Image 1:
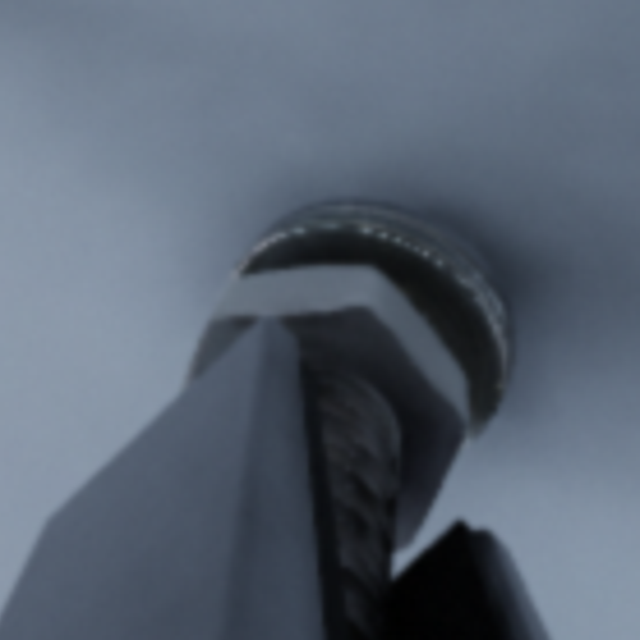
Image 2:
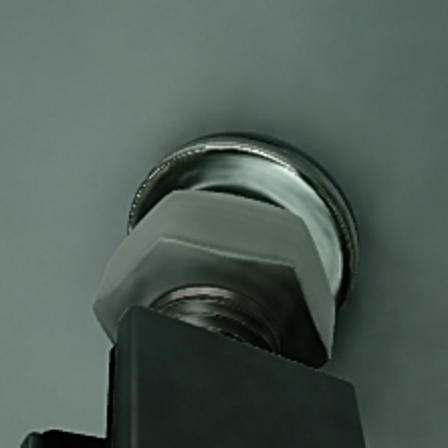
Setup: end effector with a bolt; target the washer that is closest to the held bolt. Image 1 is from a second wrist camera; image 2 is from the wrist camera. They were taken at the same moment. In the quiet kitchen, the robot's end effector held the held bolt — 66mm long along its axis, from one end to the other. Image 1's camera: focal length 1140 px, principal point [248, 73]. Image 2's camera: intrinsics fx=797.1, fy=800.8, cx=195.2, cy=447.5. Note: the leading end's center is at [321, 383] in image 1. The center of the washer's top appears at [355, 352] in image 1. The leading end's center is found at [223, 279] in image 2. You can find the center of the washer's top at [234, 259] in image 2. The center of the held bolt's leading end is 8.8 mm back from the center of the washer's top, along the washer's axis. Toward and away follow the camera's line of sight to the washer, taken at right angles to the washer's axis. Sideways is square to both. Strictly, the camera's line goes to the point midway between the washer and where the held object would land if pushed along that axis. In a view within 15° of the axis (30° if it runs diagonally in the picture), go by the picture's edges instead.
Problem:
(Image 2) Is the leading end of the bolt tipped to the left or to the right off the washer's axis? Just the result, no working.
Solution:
left

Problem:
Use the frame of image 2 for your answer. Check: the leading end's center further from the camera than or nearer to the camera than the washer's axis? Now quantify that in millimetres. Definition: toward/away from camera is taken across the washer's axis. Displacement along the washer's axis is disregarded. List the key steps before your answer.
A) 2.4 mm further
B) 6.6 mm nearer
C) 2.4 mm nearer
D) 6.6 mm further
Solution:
Image 2: leading end at [223, 279], washer at [234, 259]
Image 1: leading end at [321, 383], washer at [355, 352]
Let g be the gap along the axis, d the offset away from image 2's camera, and s the offset to the right in image 2
s ≈ -0.1 mm
In image 2 it looks 3.2 mm out along the axis: 0.58 g + 0.81 d = 3.2
In image 1 it looks -2.3 mm across the axis (right is positive): 0.96 d + 0.27 s = -2.3
Solving: g = 8.8 mm, d = -2.4 mm
Answer: C

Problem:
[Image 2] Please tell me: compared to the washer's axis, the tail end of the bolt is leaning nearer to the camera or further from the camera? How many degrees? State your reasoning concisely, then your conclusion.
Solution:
Leading end at [223, 279]
10 mm back along its center line: [212, 327]
If it were straight, that would be at [201, 318]
The difference has a component of 3.6 px further from the camera
At about 5.58 px/mm, that's 3.6 / 5.58 = 0.6 mm
Its tail end leans asin(0.6 / 10) = 3° that way, so its leading end points nearer to the camera
Answer: further, 3°

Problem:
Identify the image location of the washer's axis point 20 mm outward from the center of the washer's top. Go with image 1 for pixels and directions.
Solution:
[312, 457]

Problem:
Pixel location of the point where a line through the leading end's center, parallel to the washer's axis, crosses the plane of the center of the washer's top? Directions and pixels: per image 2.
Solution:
[240, 247]

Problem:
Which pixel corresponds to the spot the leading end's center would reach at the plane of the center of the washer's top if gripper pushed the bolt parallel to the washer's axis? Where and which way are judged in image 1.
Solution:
[339, 341]

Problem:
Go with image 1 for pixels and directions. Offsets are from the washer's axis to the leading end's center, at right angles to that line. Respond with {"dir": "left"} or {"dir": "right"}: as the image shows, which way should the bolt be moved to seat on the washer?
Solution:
{"dir": "right"}

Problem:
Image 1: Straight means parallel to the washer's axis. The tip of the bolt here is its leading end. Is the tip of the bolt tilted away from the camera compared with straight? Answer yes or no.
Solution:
yes

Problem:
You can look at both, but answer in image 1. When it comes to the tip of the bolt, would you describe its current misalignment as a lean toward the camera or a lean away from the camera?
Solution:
Away
